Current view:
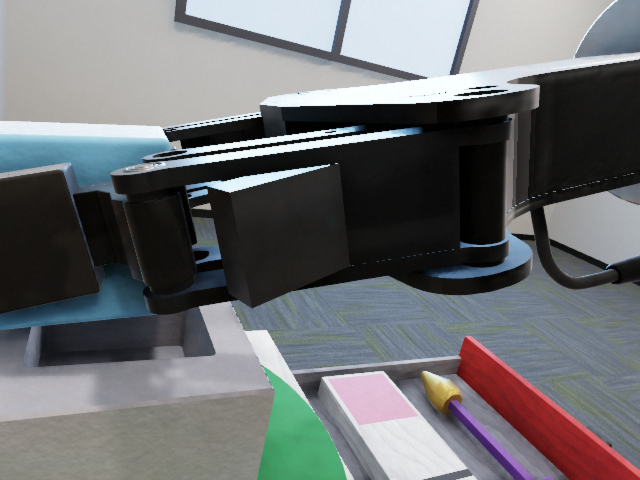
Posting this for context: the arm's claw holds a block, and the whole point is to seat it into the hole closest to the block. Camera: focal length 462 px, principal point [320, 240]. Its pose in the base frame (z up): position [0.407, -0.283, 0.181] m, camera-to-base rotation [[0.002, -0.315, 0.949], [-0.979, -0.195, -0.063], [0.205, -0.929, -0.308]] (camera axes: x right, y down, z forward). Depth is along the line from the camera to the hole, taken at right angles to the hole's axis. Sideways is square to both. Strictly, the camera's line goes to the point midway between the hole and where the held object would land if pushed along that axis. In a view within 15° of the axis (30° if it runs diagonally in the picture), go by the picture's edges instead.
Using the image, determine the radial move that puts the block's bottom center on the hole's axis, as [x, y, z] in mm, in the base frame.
[2.2, -6.0, 0.0]
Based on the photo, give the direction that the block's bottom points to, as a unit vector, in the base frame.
[-0.03, -0.15, -0.99]
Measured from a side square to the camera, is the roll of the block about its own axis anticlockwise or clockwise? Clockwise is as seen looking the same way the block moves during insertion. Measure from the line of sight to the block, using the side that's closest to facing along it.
Clockwise
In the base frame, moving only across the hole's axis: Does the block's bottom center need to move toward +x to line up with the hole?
Yes
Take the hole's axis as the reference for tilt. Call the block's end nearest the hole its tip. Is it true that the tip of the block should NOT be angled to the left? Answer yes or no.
no
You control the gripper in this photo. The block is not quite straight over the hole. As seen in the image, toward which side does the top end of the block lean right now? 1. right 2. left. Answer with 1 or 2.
2
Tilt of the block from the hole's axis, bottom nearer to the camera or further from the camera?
Nearer
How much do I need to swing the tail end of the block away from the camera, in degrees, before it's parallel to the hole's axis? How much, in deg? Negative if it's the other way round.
-5
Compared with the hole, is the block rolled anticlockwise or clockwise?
Clockwise
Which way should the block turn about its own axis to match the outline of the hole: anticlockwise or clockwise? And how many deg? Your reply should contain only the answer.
Anticlockwise, 4°
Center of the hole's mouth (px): [123, 315]
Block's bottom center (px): [89, 289]
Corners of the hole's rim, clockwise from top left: [42, 281], [189, 282], [217, 355], [21, 368]
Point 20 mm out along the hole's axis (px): [131, 221]
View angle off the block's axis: 68°
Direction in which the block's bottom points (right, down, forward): [-0.06, 0.96, 0.29]
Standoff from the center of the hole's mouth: 5.7 mm
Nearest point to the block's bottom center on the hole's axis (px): [125, 290]
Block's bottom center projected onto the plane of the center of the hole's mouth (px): [88, 315]
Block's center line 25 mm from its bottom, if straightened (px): [96, 160]
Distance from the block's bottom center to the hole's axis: 6.4 mm
